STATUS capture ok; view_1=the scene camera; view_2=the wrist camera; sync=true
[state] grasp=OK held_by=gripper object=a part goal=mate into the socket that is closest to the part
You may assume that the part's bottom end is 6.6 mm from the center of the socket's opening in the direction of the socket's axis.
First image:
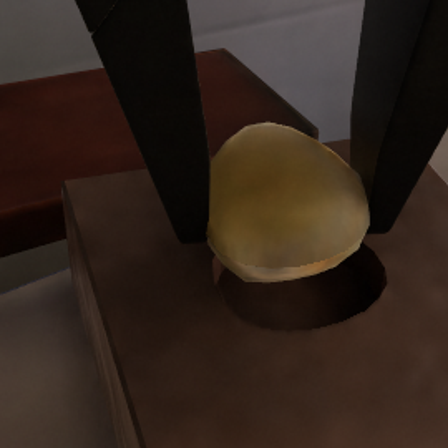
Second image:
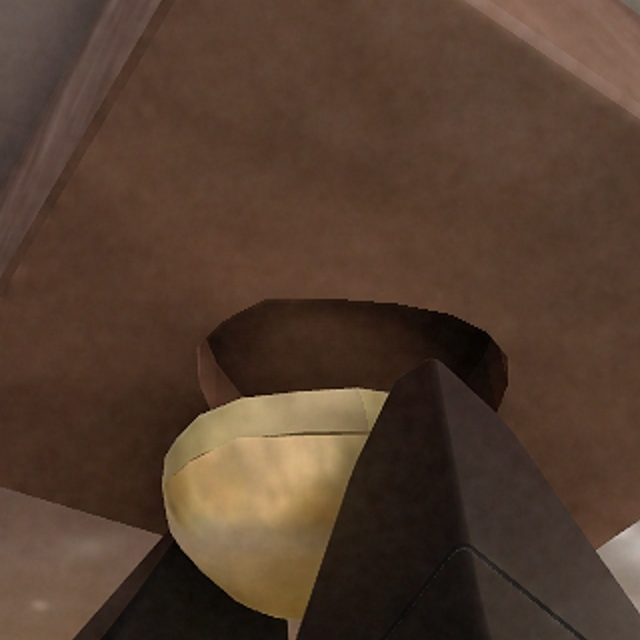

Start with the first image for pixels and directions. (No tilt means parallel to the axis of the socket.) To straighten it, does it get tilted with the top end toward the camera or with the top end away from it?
Top away

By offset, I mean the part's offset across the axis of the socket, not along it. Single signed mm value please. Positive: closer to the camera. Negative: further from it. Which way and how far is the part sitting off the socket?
-1.5

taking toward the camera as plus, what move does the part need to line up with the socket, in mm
+1.5 mm

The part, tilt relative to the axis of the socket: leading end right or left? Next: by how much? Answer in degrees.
1° left
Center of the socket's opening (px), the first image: (294, 262)
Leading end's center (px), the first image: (275, 222)
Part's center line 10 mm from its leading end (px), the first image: (280, 175)
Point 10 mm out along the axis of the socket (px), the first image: (299, 212)
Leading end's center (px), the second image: (310, 458)
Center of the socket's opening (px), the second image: (347, 396)
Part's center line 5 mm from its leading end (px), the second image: (318, 507)
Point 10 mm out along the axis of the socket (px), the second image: (355, 483)
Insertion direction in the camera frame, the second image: [-0.07, -0.73, 0.68]
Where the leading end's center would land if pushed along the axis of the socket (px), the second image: (306, 403)
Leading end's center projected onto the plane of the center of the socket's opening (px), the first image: (272, 254)
